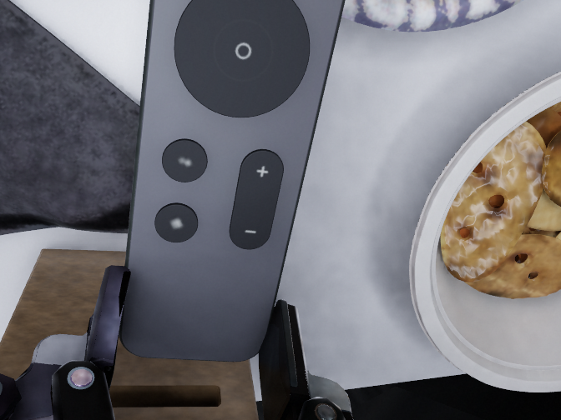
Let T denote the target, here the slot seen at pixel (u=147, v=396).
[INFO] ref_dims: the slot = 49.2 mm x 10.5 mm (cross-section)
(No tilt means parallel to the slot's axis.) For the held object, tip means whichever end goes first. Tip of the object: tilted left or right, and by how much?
Left by 5°
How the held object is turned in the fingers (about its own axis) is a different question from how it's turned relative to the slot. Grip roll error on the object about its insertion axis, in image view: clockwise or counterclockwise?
counterclockwise
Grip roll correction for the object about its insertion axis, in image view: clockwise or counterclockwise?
clockwise
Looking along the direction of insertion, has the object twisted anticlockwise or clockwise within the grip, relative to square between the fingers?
anticlockwise
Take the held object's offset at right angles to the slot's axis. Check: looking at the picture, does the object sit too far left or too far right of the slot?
Too far right
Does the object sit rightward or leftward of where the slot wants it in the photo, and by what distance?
Rightward, 13.1 mm
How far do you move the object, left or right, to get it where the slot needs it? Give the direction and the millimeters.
13.1 mm left
